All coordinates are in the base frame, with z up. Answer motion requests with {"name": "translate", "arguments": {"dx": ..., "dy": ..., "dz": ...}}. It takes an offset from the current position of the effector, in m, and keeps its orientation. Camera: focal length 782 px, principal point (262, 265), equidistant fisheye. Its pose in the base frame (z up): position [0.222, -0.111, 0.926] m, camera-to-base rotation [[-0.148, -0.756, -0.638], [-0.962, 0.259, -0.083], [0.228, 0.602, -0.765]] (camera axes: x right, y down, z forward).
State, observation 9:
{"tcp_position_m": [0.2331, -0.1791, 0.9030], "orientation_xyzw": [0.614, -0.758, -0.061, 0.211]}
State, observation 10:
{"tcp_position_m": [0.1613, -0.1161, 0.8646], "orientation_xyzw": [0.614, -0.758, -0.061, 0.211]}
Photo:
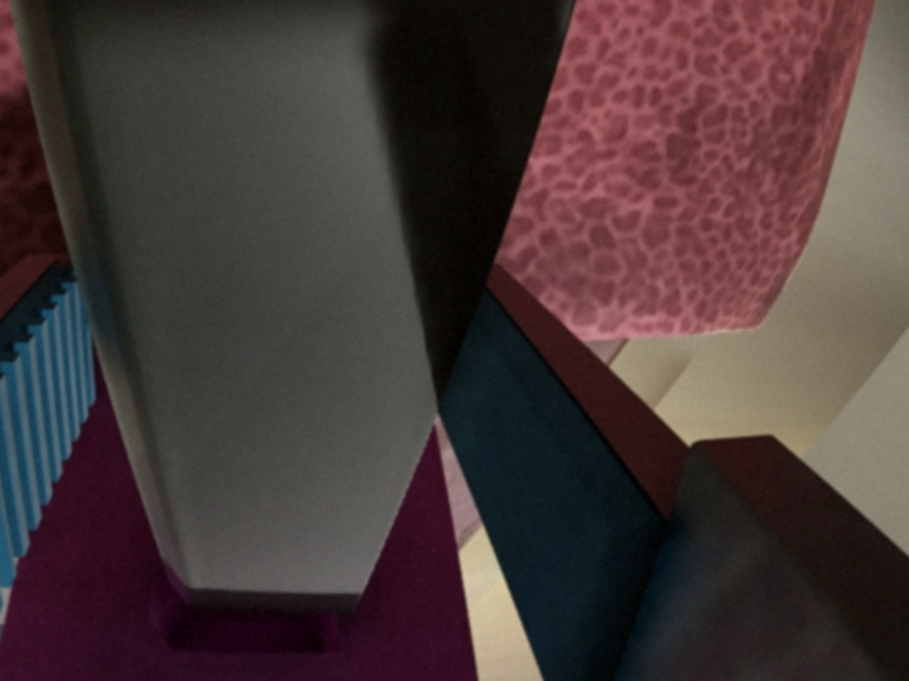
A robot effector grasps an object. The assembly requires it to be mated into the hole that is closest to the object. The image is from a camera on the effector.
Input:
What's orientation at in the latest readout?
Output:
[0.614, -0.758, -0.061, 0.211]
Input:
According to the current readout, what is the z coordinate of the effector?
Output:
0.8646 m
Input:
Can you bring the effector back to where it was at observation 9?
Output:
{"name": "translate", "arguments": {"dx": 0.0718, "dy": -0.0630, "dz": 0.0384}}
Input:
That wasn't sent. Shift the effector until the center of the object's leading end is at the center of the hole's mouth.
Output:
{"name": "translate", "arguments": {"dx": -0.0067, "dy": 0.0061, "dz": 0.0049}}
